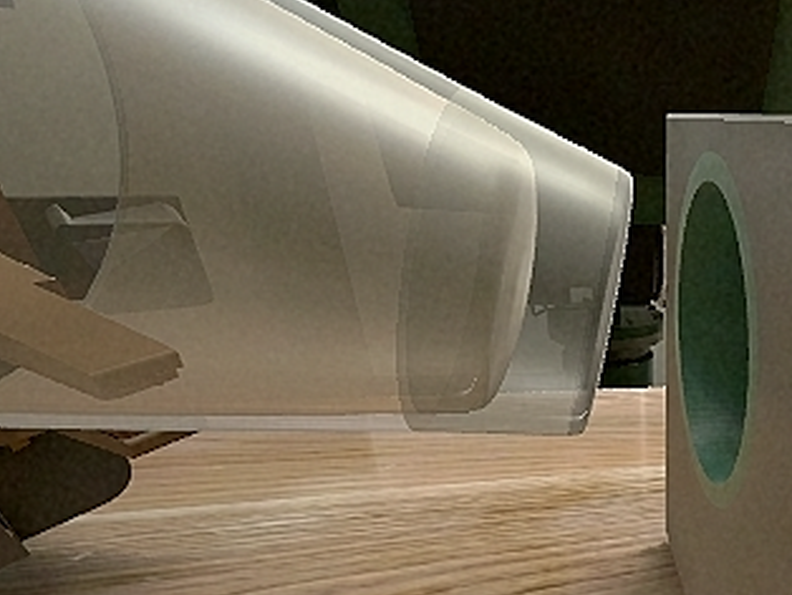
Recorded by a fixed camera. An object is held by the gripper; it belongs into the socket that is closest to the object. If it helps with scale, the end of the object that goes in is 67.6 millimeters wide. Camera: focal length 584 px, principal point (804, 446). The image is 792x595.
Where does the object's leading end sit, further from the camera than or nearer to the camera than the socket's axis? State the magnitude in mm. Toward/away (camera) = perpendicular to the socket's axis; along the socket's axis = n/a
Can't tell exactly from this view: somewhere between 2.0 mm further and 13.0 mm further. A closer look or another angle would help.
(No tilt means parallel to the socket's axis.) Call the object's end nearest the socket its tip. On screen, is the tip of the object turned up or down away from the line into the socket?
down
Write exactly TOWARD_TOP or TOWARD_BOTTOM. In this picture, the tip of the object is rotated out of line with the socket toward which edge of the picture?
TOWARD_BOTTOM
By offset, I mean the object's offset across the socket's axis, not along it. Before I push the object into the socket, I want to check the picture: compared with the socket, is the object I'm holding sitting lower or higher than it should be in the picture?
higher
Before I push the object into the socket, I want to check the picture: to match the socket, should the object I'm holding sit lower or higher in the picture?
lower
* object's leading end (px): (607, 309)
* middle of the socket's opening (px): (705, 339)
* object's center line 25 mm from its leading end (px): (485, 278)
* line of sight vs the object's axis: 88°
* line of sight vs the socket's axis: 77°
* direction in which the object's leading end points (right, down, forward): [0.91, 0.17, 0.39]
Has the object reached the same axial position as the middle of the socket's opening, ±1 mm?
no
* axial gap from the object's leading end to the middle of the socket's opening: 21.5 mm
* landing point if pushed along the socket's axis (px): (700, 310)
